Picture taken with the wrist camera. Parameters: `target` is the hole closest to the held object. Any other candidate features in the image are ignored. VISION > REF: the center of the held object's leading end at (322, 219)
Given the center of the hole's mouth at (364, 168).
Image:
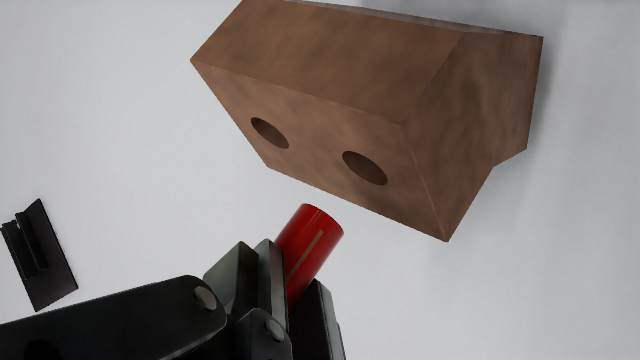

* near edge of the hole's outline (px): (370, 159)
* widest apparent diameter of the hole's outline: 53 px
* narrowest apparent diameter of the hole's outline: 20 px
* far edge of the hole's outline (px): (359, 176)
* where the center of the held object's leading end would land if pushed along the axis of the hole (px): (362, 162)
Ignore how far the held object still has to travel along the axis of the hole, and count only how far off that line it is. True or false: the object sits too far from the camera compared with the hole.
False
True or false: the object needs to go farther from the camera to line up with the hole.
True
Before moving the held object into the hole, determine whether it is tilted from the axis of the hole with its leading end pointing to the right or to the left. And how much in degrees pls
right, 1 degree
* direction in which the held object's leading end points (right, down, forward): [0.56, -0.76, 0.32]
